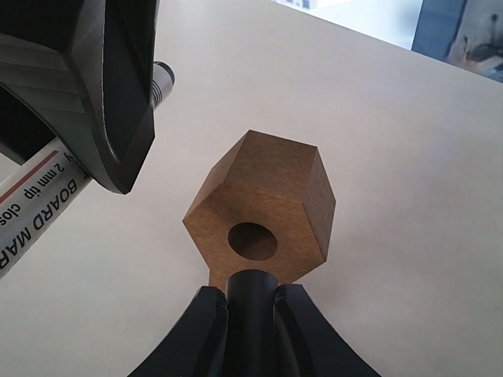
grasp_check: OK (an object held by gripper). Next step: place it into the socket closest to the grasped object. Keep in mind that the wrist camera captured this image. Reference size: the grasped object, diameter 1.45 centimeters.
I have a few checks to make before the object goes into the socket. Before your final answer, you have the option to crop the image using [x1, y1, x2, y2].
[110, 117, 370, 377]
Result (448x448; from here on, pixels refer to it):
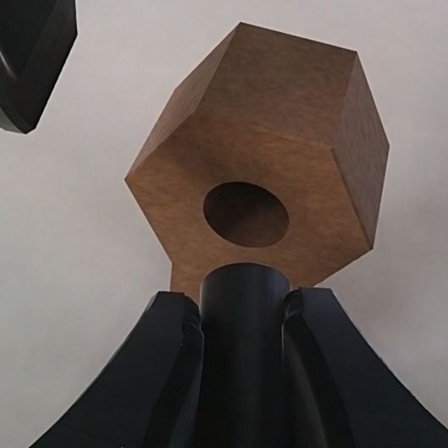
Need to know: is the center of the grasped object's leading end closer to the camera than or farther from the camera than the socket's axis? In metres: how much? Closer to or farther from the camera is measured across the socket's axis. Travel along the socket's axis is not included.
0.0073 m closer
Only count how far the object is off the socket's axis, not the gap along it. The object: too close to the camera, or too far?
Too close
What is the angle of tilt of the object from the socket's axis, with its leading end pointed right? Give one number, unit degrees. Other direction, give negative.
-15
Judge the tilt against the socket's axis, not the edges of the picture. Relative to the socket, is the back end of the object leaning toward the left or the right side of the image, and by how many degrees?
Toward the right side, 15 degrees
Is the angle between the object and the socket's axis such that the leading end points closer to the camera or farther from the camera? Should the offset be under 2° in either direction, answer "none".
Closer
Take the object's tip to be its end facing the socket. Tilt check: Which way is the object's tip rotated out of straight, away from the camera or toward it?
The tip is rotated 5° toward the camera.
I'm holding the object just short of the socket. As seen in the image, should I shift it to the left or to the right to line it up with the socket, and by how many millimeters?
To the left, 4.1 mm
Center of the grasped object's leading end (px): (246, 287)
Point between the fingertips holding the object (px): (244, 343)
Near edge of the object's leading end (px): (256, 261)
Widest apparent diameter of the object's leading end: 91 px
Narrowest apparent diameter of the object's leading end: 51 px
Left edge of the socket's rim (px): (203, 201)
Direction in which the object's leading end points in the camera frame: [0.01, -0.70, 0.71]
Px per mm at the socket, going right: 5.3
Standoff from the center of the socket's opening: 0.0223 m
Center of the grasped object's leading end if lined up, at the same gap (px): (213, 306)
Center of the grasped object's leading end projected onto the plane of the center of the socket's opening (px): (275, 196)
